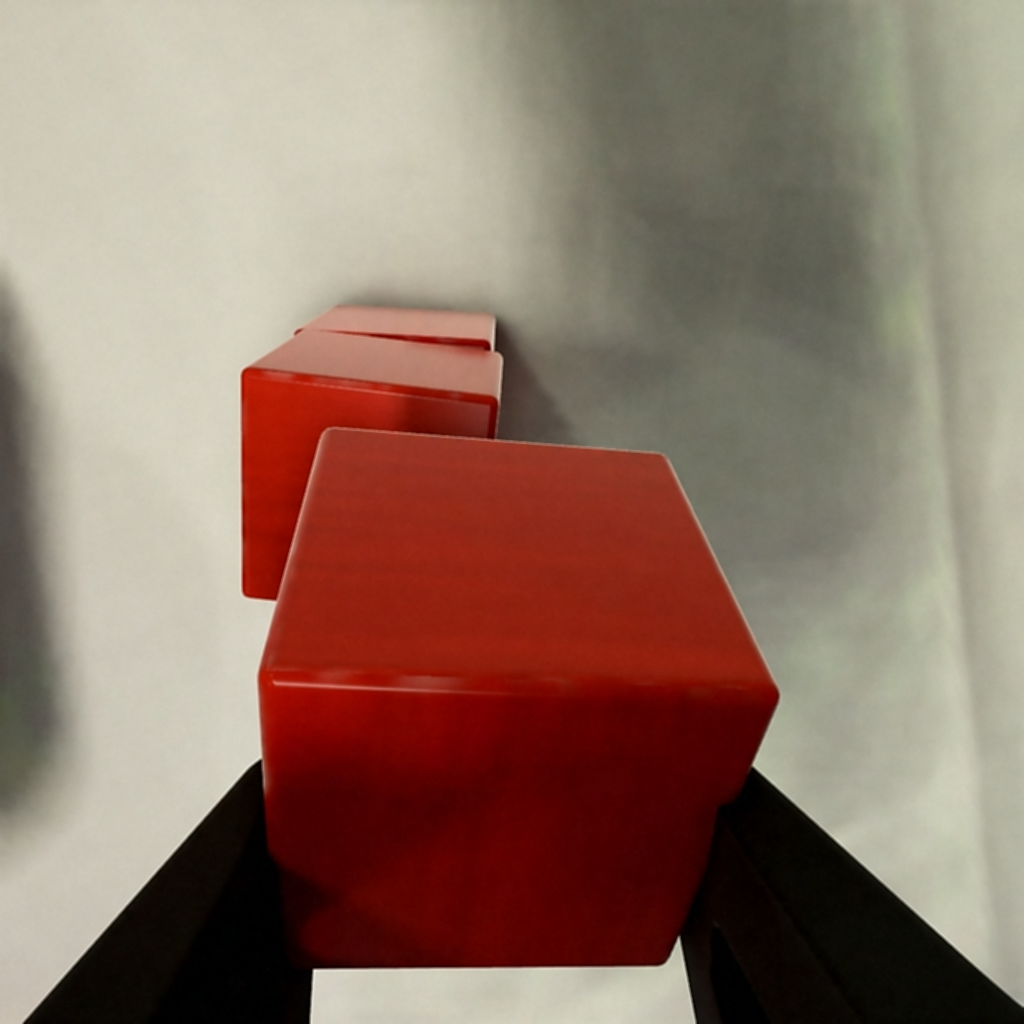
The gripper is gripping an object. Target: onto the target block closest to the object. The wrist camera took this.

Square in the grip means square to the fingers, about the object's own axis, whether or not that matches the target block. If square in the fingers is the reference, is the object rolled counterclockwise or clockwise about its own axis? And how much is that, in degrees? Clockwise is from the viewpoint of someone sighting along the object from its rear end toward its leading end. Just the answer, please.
clockwise, 9°

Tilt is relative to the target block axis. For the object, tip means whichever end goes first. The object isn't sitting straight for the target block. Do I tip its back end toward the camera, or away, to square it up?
Toward

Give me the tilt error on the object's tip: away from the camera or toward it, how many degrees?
Toward the camera, 10°

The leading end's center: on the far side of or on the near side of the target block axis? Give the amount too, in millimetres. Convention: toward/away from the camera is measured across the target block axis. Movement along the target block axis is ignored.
near side, 6 mm

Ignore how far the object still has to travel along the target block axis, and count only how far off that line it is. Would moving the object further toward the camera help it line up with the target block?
No

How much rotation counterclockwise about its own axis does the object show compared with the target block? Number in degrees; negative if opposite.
0

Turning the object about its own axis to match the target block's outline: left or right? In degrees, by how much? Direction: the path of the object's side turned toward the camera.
0°

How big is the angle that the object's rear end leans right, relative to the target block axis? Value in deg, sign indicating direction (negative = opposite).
8

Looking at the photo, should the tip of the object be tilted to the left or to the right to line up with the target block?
To the right.

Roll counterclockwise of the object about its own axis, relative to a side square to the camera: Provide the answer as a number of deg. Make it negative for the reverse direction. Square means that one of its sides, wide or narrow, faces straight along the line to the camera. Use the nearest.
-9

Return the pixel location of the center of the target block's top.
(363, 504)

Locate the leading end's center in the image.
(481, 574)

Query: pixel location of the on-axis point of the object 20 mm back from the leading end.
(492, 728)

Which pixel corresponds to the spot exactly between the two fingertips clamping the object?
(486, 792)

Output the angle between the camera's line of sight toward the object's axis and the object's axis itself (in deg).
38°

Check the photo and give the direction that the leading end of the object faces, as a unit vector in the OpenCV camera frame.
[-0.07, -0.55, 0.83]

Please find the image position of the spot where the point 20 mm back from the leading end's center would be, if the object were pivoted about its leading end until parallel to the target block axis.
(472, 688)

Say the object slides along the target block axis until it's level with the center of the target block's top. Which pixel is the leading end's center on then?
(488, 495)
